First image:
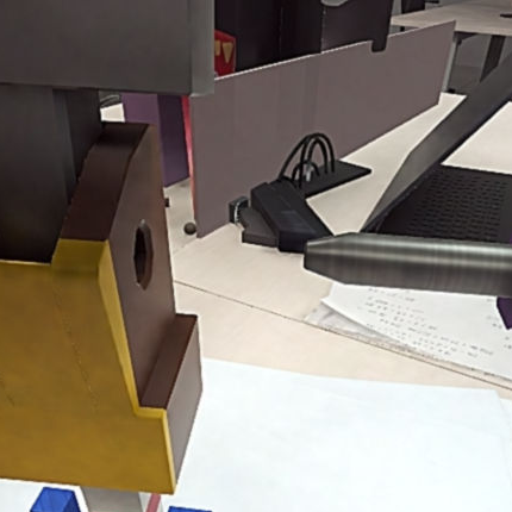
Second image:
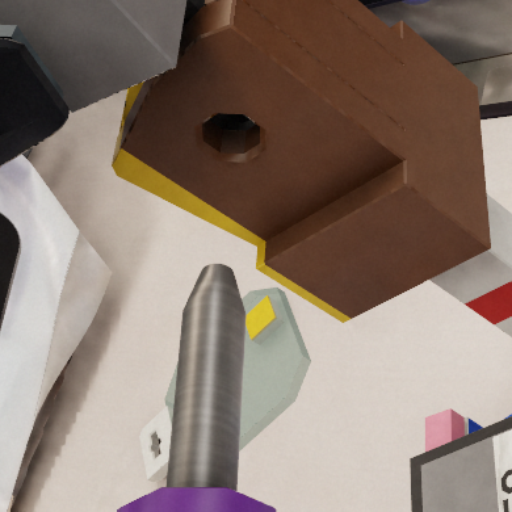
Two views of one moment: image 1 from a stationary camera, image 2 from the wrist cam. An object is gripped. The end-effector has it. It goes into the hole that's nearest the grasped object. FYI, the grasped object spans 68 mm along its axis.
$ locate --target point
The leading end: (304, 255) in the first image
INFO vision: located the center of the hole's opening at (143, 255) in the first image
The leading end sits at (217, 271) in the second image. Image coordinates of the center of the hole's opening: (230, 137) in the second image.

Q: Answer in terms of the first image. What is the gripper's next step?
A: Move the object 1.7 mm toward the bottom of the picture and 0.9 mm toward the viewer. Then push it straight in.
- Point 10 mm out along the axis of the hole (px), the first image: (213, 261)
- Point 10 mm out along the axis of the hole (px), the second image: (224, 197)
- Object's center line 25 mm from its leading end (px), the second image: (202, 473)
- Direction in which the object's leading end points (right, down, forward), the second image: [-0.02, -0.76, 0.65]
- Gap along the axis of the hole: 22.6 mm
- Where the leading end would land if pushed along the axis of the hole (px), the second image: (232, 127)
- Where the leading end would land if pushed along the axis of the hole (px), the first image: (145, 243)

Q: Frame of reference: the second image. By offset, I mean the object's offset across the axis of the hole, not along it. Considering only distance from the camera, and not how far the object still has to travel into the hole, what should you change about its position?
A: Move it farther from the camera

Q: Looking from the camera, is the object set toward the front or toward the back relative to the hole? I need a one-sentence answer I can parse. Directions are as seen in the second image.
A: It is set toward the front.
